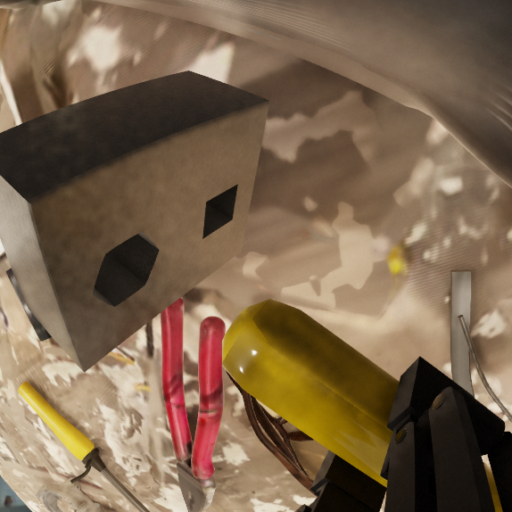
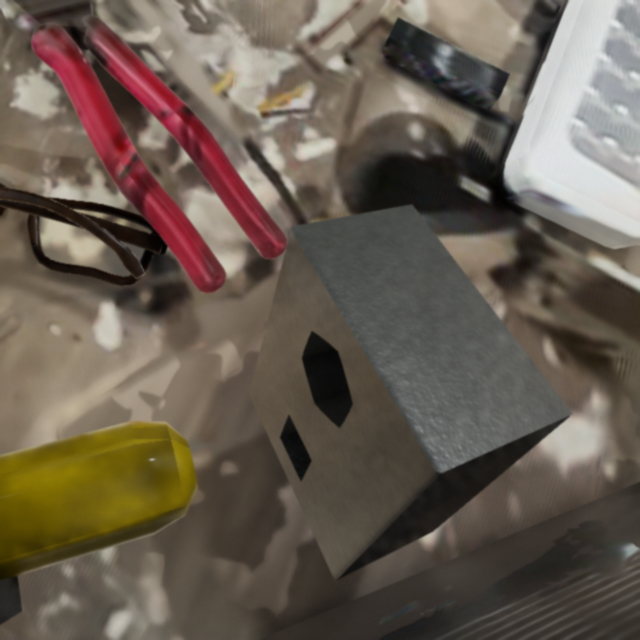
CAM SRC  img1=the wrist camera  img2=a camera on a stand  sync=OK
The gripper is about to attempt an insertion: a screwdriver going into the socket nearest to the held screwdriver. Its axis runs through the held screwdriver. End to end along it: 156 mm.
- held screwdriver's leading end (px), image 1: (235, 324)
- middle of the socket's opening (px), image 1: (127, 270)
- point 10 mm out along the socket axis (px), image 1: (147, 287)
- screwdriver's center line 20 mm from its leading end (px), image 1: (298, 370)
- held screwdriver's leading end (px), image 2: (192, 464)
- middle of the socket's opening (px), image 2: (325, 379)
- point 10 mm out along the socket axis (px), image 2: (293, 389)
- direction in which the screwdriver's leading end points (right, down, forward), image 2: [0.93, -0.19, 0.31]
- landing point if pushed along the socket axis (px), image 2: (338, 412)
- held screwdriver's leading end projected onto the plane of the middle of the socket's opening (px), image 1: (131, 245)
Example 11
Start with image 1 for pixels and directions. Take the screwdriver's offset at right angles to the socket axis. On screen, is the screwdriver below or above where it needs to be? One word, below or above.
above
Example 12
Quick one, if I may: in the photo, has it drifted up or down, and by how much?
Up, 7.2 mm
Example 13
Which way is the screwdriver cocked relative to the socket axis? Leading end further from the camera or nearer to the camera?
nearer
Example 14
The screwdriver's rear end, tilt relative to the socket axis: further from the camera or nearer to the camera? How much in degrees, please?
8° further
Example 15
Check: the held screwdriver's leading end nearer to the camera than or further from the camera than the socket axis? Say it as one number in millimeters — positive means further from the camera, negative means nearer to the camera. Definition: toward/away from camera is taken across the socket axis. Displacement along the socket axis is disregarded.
-6.7
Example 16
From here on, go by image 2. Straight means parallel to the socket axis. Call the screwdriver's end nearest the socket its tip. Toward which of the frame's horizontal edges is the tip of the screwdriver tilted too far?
Toward the bottom edge
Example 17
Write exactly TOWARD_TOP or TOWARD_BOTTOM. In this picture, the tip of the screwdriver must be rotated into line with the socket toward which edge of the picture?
TOWARD_TOP
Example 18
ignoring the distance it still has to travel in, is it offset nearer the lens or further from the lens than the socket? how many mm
nearer the lens, 1.1 mm
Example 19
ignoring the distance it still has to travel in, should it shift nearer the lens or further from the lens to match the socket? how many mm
further from the lens, 1.1 mm
